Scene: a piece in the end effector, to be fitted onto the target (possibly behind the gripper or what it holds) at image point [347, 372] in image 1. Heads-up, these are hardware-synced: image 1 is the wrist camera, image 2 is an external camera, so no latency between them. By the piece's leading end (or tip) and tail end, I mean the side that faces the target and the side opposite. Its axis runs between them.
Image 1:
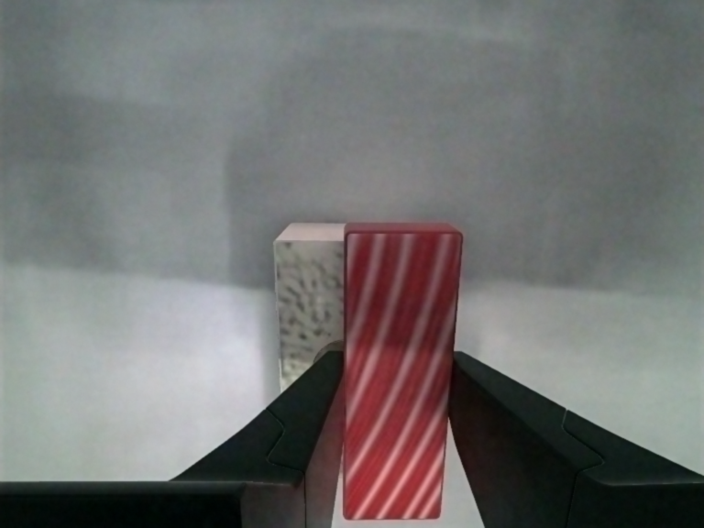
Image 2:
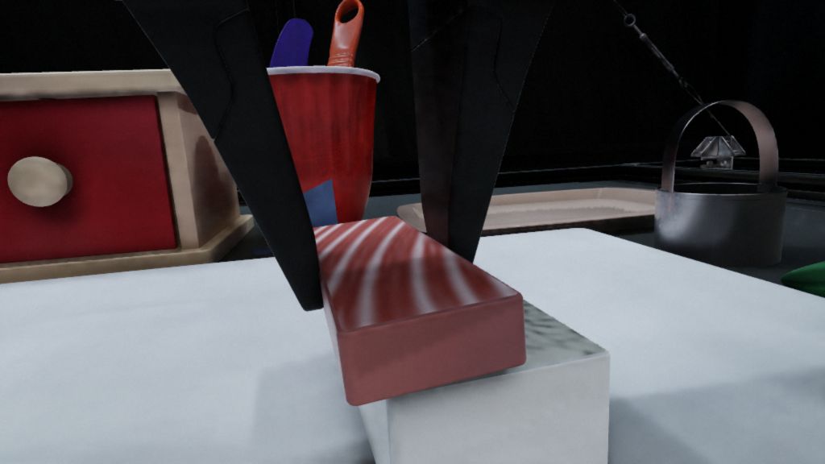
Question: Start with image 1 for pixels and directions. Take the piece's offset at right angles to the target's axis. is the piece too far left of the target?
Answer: no
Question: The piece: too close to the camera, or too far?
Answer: Too close
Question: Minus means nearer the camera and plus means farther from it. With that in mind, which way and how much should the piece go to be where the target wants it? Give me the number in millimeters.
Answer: +2.4 mm
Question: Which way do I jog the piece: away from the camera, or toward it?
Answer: away
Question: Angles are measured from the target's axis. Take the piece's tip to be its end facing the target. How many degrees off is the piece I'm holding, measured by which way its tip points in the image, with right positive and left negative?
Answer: -3°
